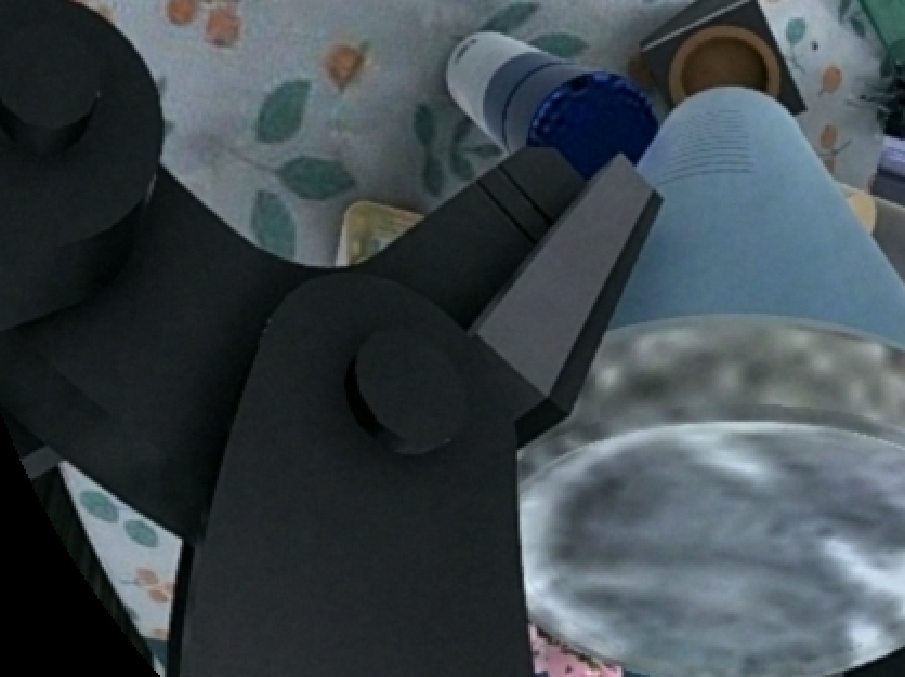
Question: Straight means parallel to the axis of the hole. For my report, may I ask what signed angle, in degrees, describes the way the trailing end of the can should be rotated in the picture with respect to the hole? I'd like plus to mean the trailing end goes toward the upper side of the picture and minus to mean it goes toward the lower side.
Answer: -3°
